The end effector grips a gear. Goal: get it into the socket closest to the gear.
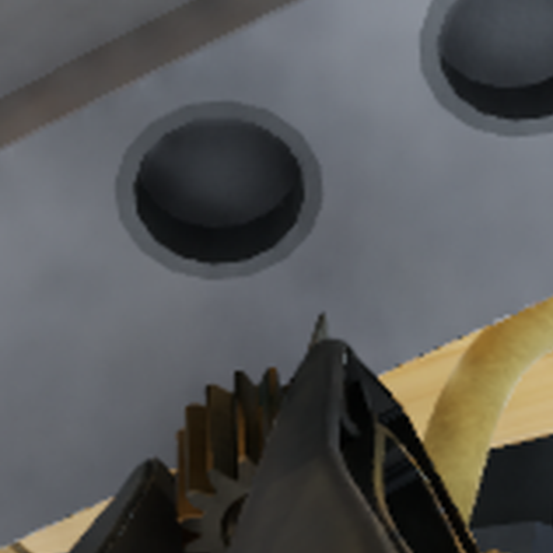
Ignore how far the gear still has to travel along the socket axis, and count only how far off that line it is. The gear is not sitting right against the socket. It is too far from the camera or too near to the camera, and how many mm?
Too far from the camera, by 12.0 mm.
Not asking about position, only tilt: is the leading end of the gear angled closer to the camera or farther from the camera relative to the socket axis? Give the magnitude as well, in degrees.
1 degree closer
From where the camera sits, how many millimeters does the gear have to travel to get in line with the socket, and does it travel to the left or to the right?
3.7 mm, to the left
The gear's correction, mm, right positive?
-3.7 mm
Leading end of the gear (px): [263, 436]
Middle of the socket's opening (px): [219, 192]
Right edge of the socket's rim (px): [304, 188]
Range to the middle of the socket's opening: 21.2 cm
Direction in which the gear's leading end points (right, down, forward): [-0.03, -0.38, 0.93]
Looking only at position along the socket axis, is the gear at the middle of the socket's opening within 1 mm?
No
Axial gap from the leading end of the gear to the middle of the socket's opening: 28.5 mm
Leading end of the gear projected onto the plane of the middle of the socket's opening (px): [253, 275]
